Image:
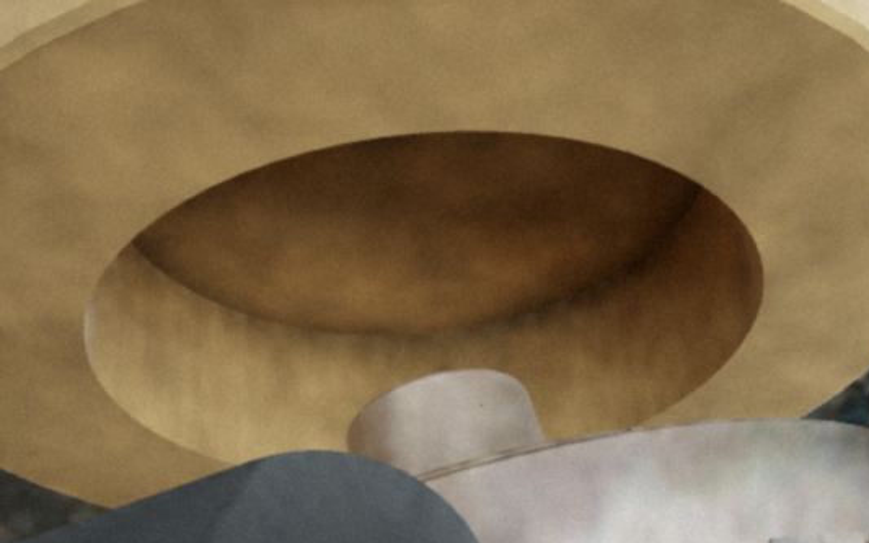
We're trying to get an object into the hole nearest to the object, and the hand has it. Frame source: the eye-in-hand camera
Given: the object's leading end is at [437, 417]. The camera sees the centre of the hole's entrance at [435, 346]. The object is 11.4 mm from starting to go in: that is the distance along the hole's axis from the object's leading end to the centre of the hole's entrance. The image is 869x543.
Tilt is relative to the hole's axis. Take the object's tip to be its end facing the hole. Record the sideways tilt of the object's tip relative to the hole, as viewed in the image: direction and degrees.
Left, 9°
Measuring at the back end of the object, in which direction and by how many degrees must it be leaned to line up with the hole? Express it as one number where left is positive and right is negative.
+9°
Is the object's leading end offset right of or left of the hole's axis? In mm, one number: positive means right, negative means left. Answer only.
-0.6
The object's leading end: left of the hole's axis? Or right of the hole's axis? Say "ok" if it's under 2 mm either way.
ok
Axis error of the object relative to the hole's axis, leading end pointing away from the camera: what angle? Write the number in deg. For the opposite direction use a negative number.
2
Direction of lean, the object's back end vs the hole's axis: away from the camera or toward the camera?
Toward
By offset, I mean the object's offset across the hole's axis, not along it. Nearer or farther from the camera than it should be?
nearer
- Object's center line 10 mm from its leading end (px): [461, 504]
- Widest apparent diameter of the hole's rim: 682 px
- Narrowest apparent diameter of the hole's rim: 344 px
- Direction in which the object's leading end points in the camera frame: [-0.28, -0.81, 0.51]
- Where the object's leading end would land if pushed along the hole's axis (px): [427, 321]
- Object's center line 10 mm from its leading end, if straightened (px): [446, 509]
